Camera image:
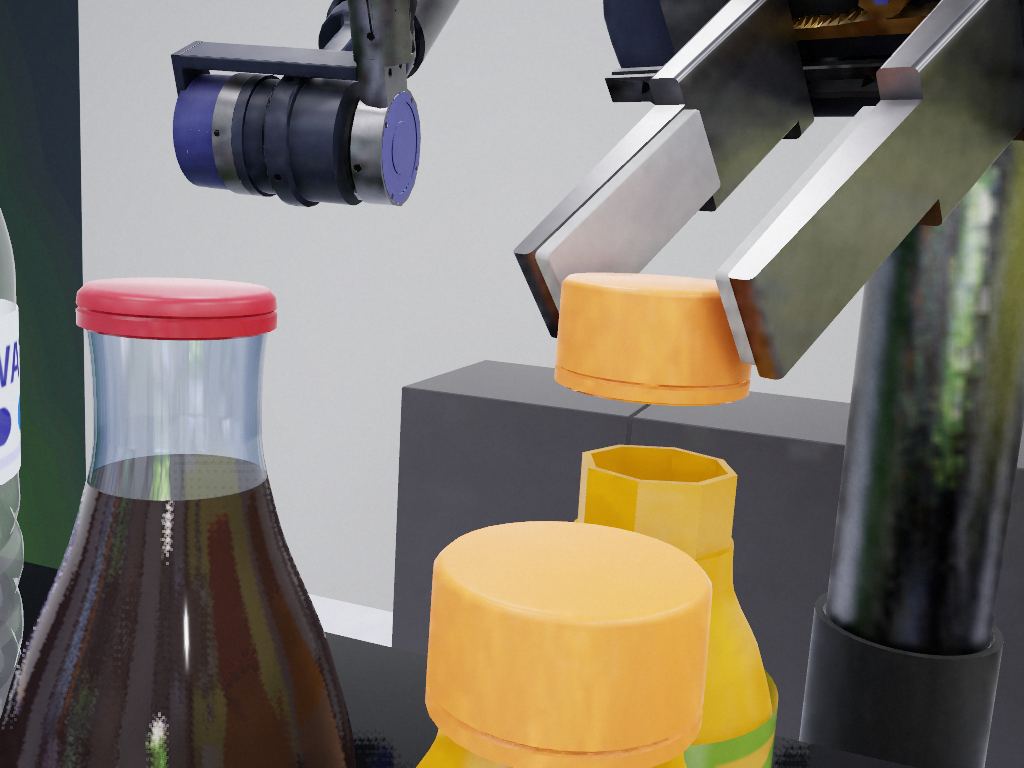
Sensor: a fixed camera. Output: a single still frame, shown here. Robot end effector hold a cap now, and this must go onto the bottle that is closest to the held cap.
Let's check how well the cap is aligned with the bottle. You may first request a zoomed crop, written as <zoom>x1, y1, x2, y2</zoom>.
<zoom>540, 190, 880, 530</zoom>
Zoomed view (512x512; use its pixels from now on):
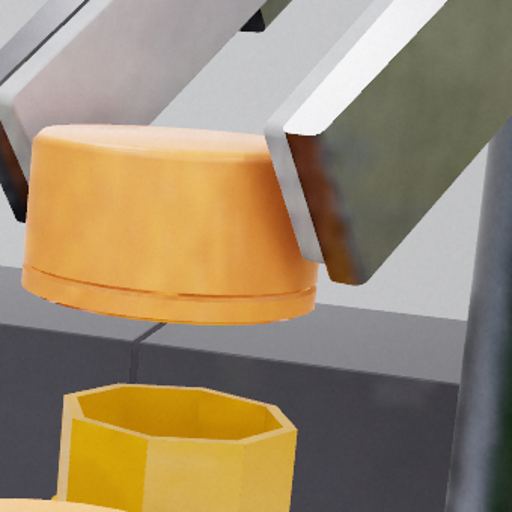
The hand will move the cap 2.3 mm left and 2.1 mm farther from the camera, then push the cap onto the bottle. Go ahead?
No. That move goes the wrong way. Move the cap 2.3 mm right and 2.1 mm farther from the camera. Then push it straight on.
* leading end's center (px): [166, 296]
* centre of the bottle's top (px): [177, 411]
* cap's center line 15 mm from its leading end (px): [177, 162]
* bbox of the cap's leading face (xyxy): [21, 270, 314, 327]
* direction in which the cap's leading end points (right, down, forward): [-0.06, 0.98, 0.18]
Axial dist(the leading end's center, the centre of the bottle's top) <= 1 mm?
no
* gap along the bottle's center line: 13.6 mm
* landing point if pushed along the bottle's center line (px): [156, 414]
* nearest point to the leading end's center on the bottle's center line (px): [187, 295]
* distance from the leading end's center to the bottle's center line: 3.2 mm
